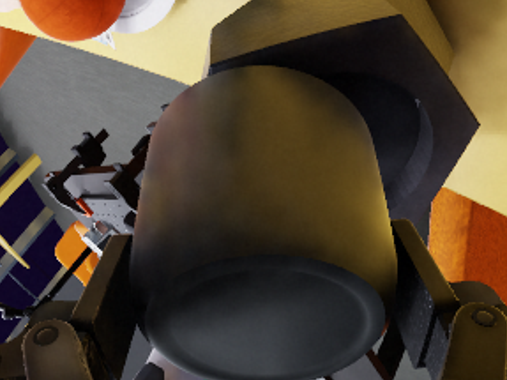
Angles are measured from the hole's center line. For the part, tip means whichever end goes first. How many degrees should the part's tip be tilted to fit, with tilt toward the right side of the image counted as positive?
-2°

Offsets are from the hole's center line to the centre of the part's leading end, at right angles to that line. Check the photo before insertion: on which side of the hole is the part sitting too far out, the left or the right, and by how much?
The left, 27 mm

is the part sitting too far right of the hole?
no

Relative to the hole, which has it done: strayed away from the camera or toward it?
toward

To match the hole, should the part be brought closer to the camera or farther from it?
Farther

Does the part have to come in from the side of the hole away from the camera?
No

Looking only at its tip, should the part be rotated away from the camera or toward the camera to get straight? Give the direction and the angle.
Toward the camera, 7°

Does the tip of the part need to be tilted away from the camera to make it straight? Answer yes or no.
no
